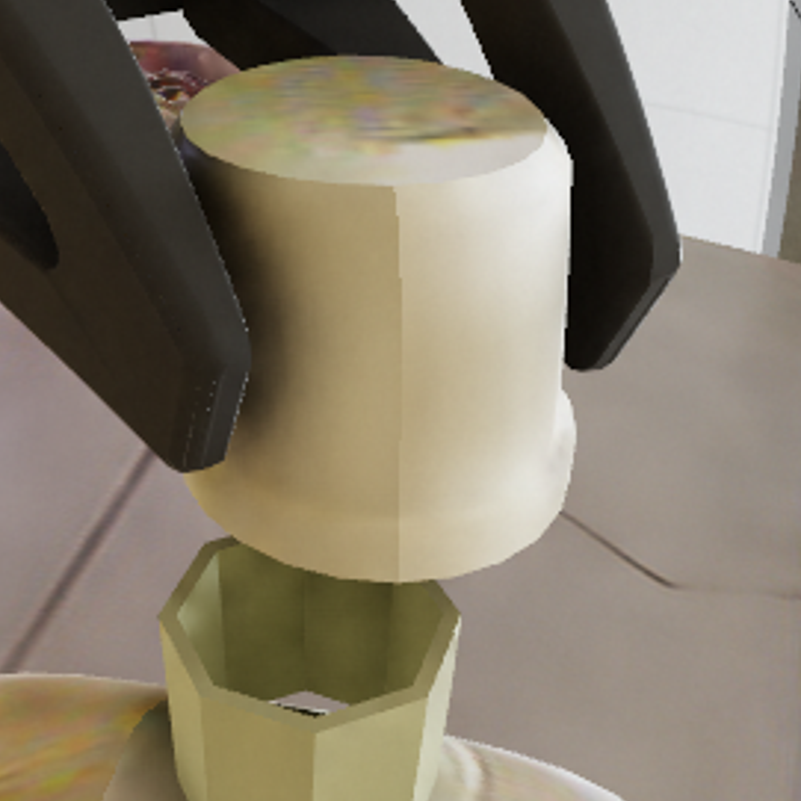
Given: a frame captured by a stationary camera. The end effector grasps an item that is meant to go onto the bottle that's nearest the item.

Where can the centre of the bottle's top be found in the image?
[309, 614]

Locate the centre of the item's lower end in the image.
[374, 444]

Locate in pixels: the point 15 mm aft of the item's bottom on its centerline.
[371, 268]

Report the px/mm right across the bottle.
12.4

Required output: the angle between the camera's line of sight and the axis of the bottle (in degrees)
46

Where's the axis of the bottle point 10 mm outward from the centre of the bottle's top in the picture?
[309, 516]

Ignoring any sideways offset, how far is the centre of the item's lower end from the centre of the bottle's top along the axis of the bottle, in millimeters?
12.7 mm

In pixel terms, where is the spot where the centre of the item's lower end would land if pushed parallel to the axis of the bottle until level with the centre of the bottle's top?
[370, 569]

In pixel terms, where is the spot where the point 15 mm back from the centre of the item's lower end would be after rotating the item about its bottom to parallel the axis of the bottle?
[372, 267]

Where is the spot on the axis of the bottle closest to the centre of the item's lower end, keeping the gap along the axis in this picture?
[308, 488]

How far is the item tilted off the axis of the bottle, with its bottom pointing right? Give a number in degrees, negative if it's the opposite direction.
0

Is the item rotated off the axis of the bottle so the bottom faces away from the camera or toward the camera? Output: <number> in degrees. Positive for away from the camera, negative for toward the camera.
+1

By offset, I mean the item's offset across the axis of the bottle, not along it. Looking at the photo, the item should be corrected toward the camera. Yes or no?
Yes
